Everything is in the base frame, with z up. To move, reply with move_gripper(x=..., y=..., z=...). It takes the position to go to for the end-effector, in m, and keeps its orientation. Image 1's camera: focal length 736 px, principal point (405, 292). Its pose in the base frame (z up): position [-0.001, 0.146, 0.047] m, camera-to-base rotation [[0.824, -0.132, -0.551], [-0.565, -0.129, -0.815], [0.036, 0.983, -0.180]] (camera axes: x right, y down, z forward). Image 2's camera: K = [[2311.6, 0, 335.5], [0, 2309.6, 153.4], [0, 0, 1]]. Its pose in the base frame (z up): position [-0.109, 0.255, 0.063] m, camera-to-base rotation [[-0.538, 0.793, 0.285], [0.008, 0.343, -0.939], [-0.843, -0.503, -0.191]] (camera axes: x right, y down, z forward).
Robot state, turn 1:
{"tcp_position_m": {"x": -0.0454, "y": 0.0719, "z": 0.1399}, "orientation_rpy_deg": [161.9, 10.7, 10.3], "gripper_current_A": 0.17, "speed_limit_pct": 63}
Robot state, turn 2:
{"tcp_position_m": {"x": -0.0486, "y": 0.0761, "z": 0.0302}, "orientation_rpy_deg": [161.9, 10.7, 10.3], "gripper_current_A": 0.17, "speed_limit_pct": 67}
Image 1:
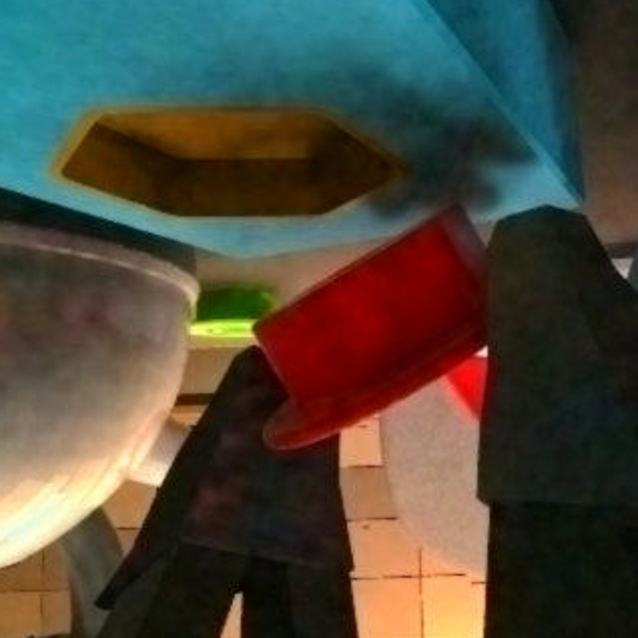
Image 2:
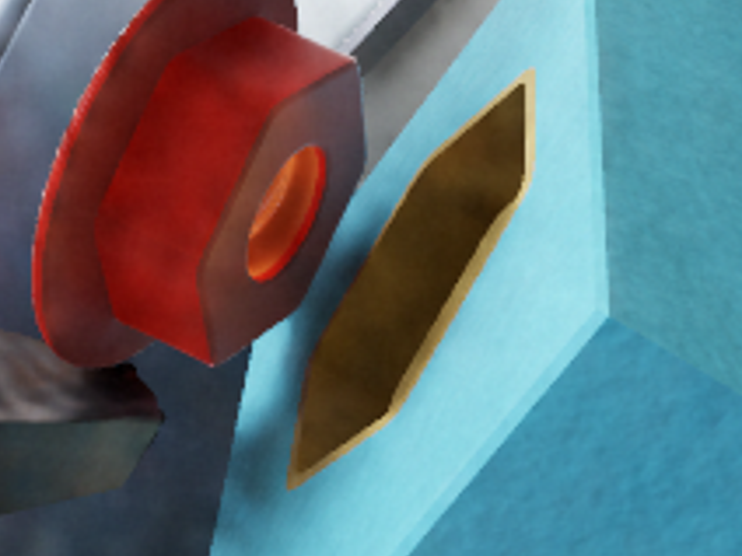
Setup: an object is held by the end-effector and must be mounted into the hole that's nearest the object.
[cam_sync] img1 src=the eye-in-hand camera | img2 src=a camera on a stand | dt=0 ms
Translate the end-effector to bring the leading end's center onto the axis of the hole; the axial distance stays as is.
move_gripper(x=-0.0536, y=0.0893, z=0.0302)
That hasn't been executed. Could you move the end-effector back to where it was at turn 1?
move_gripper(x=-0.0454, y=0.0719, z=0.1399)
